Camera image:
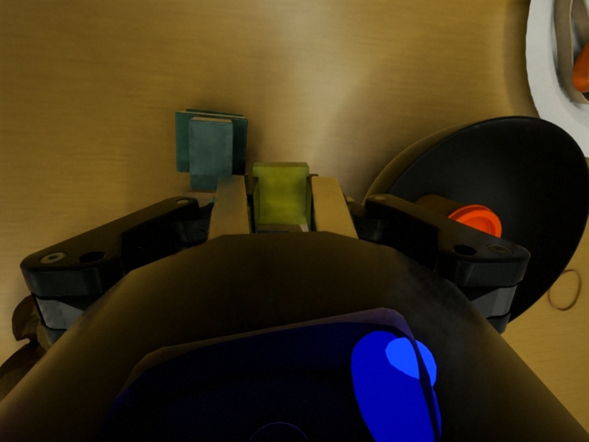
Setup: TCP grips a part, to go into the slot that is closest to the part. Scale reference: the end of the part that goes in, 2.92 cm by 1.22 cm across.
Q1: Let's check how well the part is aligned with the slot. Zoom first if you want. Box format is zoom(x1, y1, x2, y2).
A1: zoom(180, 120, 370, 310)
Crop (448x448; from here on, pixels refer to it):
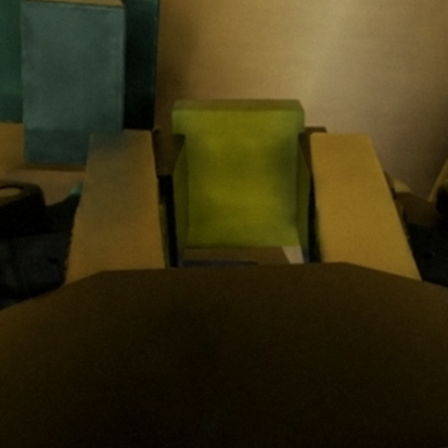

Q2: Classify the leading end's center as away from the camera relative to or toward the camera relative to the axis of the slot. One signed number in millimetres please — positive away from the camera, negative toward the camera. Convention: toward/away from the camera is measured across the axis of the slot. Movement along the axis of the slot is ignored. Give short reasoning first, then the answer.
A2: Leading end at [239, 241], slot at [193, 273]
Gap along the axis ≈ 4.7 mm
Pushed straight in, it lands at [237, 259]
Its miss has a component of 17.4 px away from the camera
Scale that way ≈ 1.7 px/mm
Offset = 17.4 / 1.7 = 10.2 mm
Final answer: 10.2

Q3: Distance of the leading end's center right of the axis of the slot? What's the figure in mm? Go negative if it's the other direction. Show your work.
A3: Leading end at [239, 241], slot at [193, 273]
Gap along the axis ≈ 4.7 mm
Pushed straight in, it lands at [237, 259]
Its miss has a component of 43.4 px right
Scale that way ≈ 4.29 px/mm
Offset = 43.4 / 4.29 = 10.1 mm
Final answer: 10.1

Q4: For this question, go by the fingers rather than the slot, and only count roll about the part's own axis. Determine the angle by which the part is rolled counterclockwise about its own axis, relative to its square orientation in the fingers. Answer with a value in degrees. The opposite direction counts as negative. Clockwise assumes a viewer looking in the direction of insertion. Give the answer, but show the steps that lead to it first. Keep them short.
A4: Across its leading end, its midline runs from [179, 242] to [298, 240]
Square in the fingers, that would run from [179, 241] to [298, 240]
So it's rolled about 0°
Final answer: 0

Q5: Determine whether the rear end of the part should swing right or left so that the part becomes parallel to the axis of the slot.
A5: Right

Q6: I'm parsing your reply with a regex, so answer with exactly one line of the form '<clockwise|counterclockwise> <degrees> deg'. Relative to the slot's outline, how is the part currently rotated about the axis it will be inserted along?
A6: clockwise 8 deg

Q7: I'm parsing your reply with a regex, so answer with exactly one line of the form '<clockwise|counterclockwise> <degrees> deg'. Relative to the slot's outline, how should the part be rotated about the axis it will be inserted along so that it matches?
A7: counterclockwise 8 deg

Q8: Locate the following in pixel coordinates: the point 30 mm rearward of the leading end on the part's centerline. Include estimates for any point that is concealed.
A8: [237, 115]

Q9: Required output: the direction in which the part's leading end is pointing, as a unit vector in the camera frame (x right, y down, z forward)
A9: [0.00, 0.93, 0.36]

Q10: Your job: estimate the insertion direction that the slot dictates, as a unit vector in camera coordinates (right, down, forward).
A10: [-0.09, 0.93, 0.35]

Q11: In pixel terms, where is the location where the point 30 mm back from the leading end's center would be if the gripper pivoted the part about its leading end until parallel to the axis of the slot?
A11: [250, 116]
